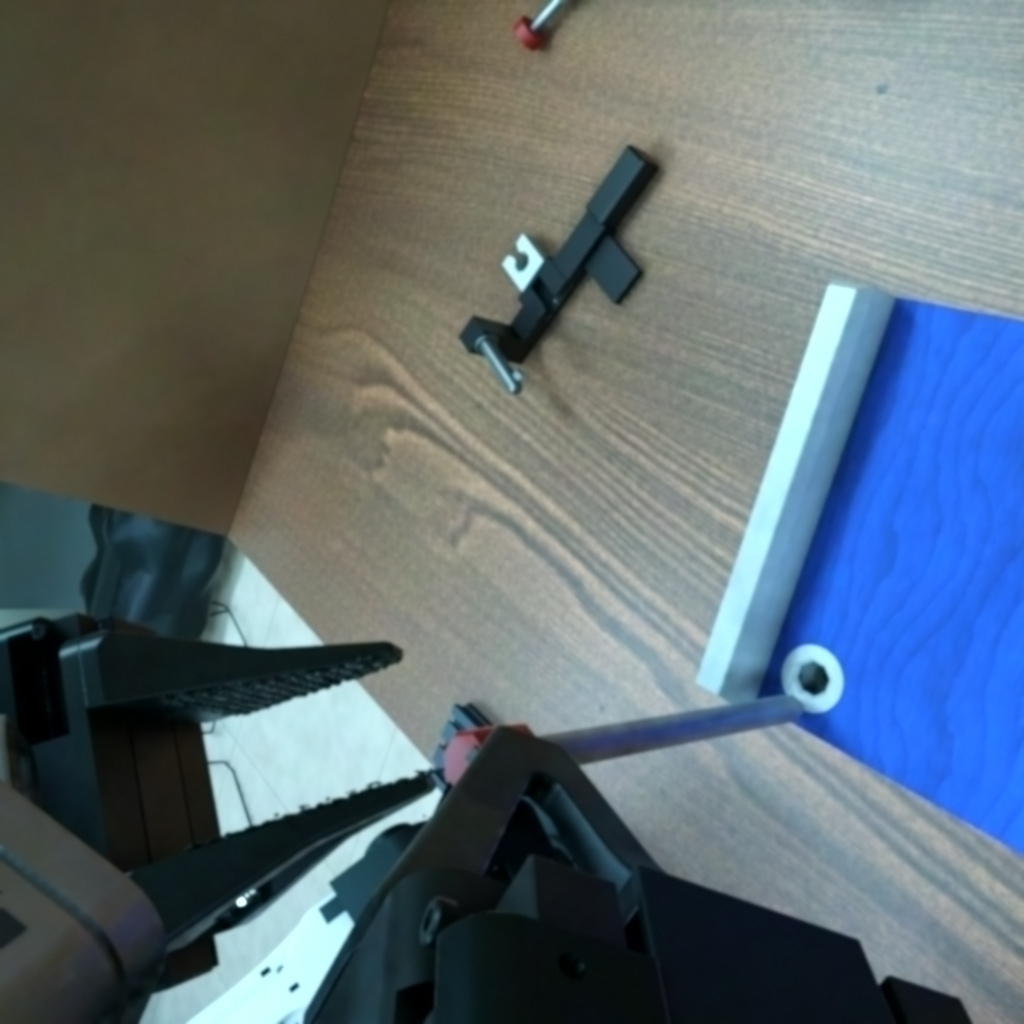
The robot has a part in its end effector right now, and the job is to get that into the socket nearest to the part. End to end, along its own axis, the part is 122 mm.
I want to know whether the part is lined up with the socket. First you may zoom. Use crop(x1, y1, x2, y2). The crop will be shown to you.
crop(720, 630, 850, 760)
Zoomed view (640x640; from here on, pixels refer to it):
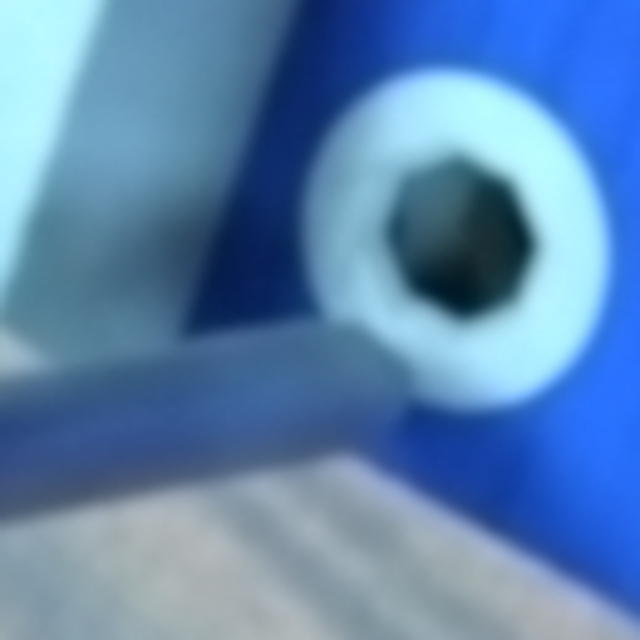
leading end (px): (390, 376)
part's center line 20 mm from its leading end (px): (197, 412)
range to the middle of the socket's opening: 28.1 cm
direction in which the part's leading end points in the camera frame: [0.71, 0.05, 0.70]
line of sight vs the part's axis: 30°
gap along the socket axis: 1 mm
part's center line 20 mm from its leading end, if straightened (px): (191, 406)
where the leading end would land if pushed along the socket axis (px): (403, 374)
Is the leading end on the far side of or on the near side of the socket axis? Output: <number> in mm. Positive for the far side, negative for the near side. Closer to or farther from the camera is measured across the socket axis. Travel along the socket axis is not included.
+4
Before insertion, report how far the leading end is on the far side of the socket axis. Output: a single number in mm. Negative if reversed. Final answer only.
+4
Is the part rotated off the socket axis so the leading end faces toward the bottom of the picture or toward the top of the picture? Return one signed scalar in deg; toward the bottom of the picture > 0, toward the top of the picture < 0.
-1
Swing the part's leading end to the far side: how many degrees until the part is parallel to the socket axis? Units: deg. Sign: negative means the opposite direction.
-1
